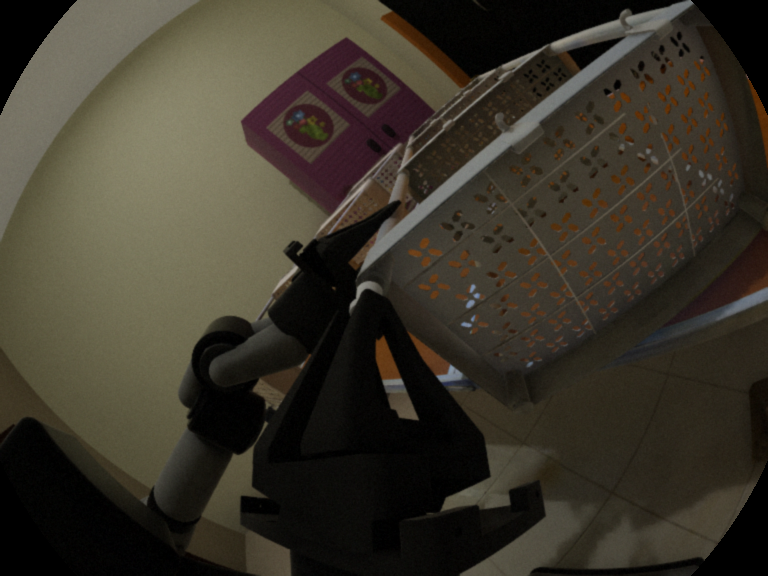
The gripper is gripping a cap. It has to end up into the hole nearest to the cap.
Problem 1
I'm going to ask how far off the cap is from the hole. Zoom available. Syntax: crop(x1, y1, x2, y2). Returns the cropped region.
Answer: crop(330, 240, 430, 340)
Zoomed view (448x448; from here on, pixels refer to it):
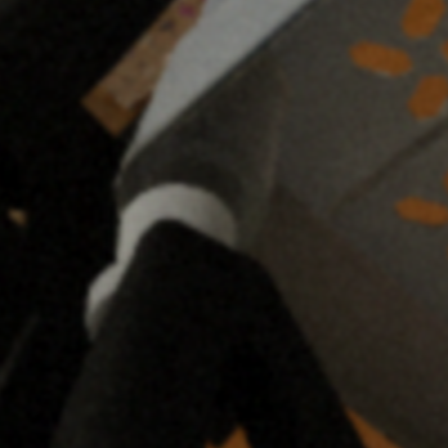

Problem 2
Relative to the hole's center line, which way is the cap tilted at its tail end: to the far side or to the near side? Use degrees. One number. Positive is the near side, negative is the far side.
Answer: -11

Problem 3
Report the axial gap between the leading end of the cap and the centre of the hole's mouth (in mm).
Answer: 16

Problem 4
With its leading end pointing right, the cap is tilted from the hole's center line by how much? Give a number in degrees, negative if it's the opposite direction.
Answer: -10

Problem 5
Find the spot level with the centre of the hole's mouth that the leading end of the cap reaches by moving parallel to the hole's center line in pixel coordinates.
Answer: [198, 143]

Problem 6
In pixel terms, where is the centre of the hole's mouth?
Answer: [194, 203]

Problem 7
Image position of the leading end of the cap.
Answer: [177, 220]

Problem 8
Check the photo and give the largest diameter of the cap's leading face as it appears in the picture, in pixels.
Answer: 114

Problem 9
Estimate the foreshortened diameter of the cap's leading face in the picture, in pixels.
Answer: 76

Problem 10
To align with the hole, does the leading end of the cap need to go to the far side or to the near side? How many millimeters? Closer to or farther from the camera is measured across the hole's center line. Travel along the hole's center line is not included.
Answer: 9 mm to the far side

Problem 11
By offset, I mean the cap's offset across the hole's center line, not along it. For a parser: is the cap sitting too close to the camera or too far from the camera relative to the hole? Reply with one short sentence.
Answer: It is too close to the camera.
